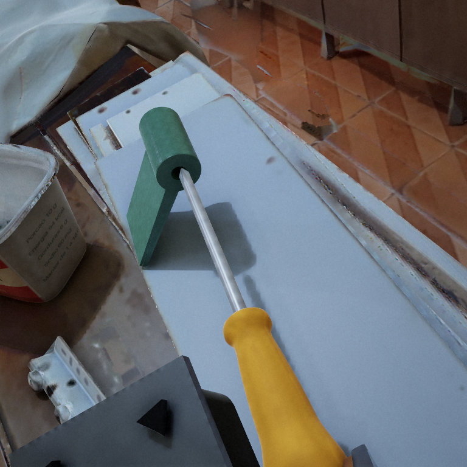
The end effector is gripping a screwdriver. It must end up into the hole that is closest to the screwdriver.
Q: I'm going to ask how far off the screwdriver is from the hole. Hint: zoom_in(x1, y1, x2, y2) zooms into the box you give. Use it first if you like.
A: zoom_in(130, 120, 230, 220)
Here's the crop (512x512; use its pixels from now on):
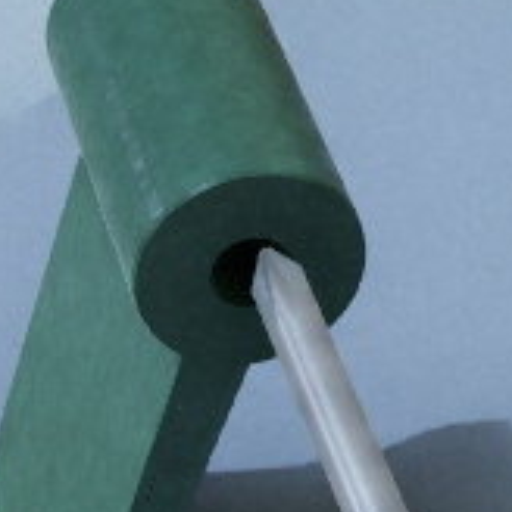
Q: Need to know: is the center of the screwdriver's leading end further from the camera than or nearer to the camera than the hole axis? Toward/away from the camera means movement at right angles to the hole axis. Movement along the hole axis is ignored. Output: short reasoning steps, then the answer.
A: Leading end at (263,249), hole at (251,272)
Gap along the axis ≈ 3.5 mm
Pushed straight in, it lands at (254,225)
Its miss has a component of 42.7 px nearer to the camera
Scale that way ≈ 8.73 px/mm
Offset = 42.7 / 8.73 = 4.9 mm
Answer: nearer
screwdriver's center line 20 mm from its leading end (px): (321,388)
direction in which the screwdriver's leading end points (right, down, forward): [-0.31, -0.66, 0.68]
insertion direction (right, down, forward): [-0.31, -0.67, 0.67]
